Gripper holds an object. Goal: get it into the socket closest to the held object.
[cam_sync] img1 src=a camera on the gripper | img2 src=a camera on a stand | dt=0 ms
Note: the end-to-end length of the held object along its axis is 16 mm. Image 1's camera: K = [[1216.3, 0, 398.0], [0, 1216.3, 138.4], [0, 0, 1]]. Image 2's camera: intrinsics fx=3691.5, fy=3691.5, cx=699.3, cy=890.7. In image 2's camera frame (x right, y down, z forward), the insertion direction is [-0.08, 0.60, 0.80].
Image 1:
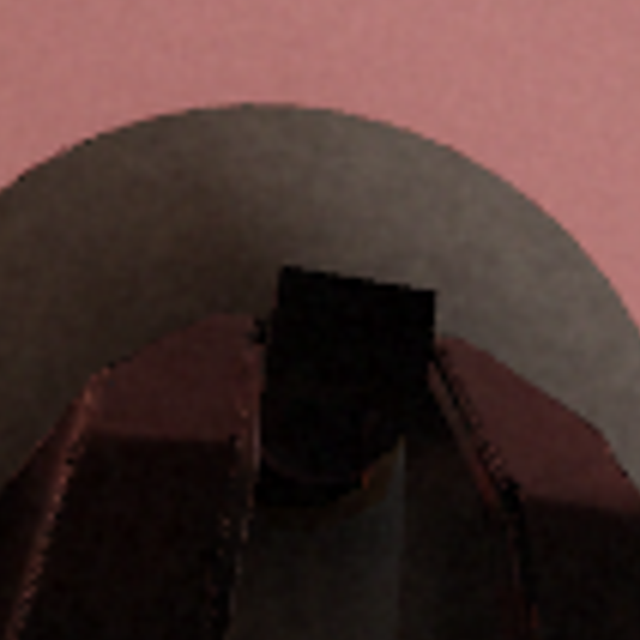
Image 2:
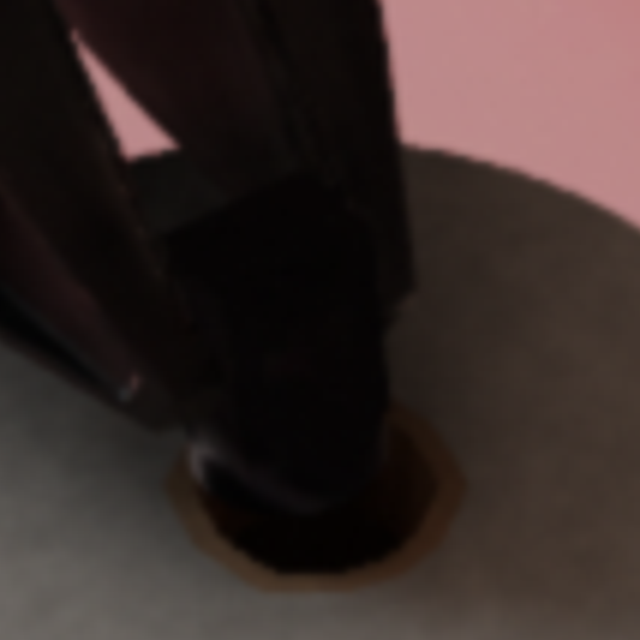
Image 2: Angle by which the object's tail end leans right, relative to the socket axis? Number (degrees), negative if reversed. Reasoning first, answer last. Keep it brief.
Bottom at [290, 456]
10 mm back along its center line: [272, 320]
If it were straight, that would be at [289, 333]
The difference has a component of 16.4 px left
At about 17.93 px/mm, that's 16.4 / 17.93 = 0.9 mm
Its tail end leans asin(0.9 / 10) = 5° that way, so its bottom points right
Answer: -5

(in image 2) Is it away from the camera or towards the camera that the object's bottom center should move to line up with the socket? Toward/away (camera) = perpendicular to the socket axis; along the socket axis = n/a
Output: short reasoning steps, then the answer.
Image 2: bottom at [290, 456], socket at [316, 485]
Image 1: bottom at [320, 407], socket at [292, 420]
Let g be the gap along the axis, d the offset away from image 2's camera, and s the offset to the right in image 2
s ≈ -1.5 mm
In image 2 it looks 1.7 mm out along the axis: 0.68 g + 0.73 d = 1.7
In image 1 it looks 1.4 mm out along the axis: 0.43 g - 0.8 d + 0.43 s = 1.4
Solving: g = 3.3 mm, d = -0.8 mm
Answer: away

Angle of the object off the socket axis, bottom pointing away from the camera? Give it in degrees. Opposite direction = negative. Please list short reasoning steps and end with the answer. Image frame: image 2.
Bottom at [290, 456]
10 mm back along its center line: [272, 320]
If it were straight, that would be at [289, 333]
The difference has a component of 14.0 px away from the camera
At about 12.68 px/mm, that's 14.0 / 12.68 = 1.1 mm
Its tail end leans asin(1.1 / 10) = 6° that way, so its bottom points towards the camera
Answer: -6

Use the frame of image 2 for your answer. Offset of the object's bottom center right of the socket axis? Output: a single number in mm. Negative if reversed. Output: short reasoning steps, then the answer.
Bottom at [290, 456], socket at [316, 485]
Gap along the axis ≈ 3.3 mm
Pushed straight in, it lands at [290, 495]
Its miss has a component of 26.1 px left
Scale that way ≈ 17.05 px/mm
Offset = 26.1 / 17.05 = 1.5 mm
Answer: -1.5
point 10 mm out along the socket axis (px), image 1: [309, 357]
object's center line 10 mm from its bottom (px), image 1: [339, 362]
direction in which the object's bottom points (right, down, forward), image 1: [-0.18, 0.49, 0.86]
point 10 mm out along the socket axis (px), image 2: [316, 365]
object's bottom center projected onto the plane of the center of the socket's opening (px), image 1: [314, 426]

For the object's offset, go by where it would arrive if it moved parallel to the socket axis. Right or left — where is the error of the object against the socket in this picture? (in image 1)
Right

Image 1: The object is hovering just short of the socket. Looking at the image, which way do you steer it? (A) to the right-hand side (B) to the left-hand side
B
